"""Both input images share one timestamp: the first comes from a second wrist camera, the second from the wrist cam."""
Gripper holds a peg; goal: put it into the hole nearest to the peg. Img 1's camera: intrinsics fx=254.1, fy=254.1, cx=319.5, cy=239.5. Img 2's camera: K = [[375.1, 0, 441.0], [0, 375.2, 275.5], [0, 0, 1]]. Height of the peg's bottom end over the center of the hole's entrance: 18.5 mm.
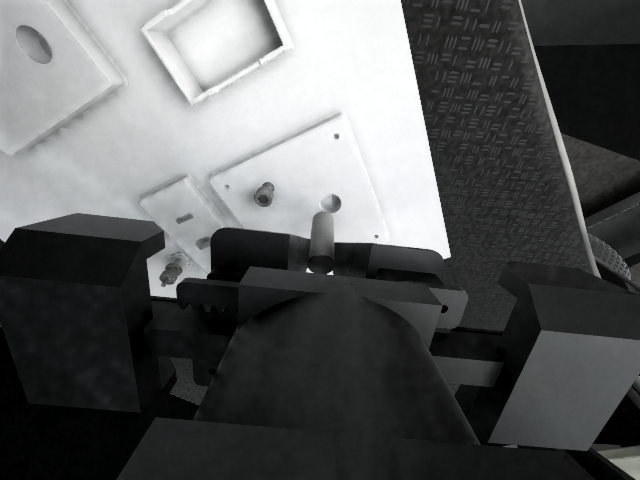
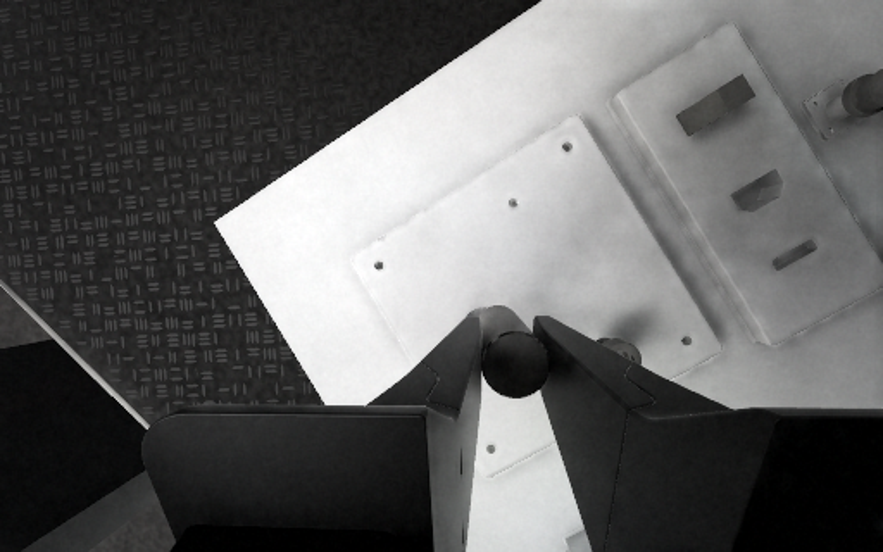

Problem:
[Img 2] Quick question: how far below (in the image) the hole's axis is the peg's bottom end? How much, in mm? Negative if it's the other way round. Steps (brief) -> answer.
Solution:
Leading end at (498, 326), hole at (483, 328)
Gap along the axis ≈ 18.5 mm
Pushed straight in, it lands at (495, 318)
Its miss has a component of 10.0 px toward the top of the picture
Scale that way ≈ 2.4 px/mm
Offset = 10.0 / 2.4 = 4.2 mm
Answer: -4.2
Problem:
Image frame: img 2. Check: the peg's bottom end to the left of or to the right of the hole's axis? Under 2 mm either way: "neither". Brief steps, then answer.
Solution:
Leading end at (498, 326), hole at (483, 328)
Gap along the axis ≈ 18.5 mm
Pushed straight in, it lands at (495, 318)
Its miss has a component of 11.4 px to the right
Scale that way ≈ 2.44 px/mm
Offset = 11.4 / 2.44 = 4.7 mm
Answer: Right
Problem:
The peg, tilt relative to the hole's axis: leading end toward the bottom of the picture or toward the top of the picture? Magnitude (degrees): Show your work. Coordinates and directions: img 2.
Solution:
Leading end at (498, 326)
30 mm back along its center line: (506, 346)
If it were straight, that would be at (505, 346)
The difference has a component of 0.0 px toward the top of the picture
At about 3.49 px/mm, that's 0.0 / 3.49 = 0.0 mm
Its back end leans asin(0.0 / 30) = 0° that way
Answer: 0 degrees
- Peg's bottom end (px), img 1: (323, 220)
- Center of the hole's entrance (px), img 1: (330, 204)
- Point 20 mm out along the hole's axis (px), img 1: (330, 217)
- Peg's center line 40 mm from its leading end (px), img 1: (321, 255)
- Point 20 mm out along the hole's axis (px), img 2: (485, 338)
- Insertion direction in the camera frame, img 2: [0.08, -0.05, 1.00]
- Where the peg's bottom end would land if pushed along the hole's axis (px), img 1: (323, 207)
